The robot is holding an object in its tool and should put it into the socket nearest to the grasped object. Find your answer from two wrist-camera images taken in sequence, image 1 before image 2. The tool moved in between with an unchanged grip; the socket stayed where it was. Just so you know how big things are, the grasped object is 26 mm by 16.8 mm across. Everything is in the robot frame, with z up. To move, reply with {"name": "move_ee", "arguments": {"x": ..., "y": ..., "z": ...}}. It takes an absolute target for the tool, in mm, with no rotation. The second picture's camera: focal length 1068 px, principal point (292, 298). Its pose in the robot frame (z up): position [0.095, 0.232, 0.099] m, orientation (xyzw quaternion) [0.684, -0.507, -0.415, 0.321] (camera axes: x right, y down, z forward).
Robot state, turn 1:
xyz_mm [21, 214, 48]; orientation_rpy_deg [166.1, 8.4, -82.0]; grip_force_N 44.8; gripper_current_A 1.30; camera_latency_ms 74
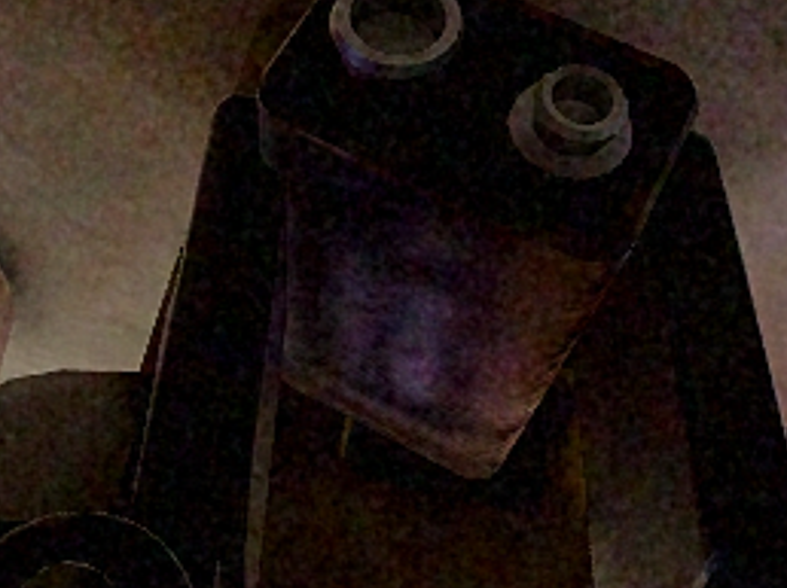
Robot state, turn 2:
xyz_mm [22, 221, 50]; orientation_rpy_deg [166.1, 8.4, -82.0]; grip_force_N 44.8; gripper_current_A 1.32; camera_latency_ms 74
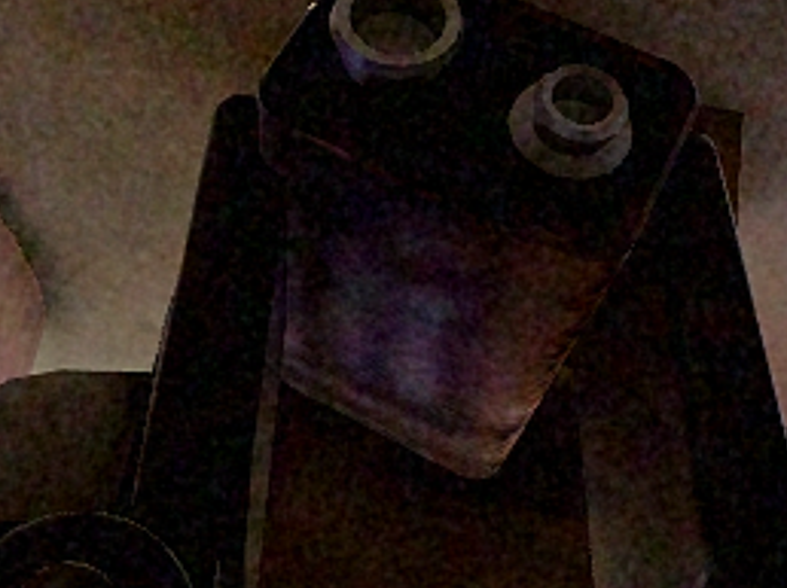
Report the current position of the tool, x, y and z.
[22, 221, 50]
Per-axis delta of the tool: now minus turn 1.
[1, 7, 2]
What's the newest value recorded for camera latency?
74 ms
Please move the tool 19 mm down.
{"name": "move_ee", "arguments": {"x": 22, "y": 221, "z": 31}}
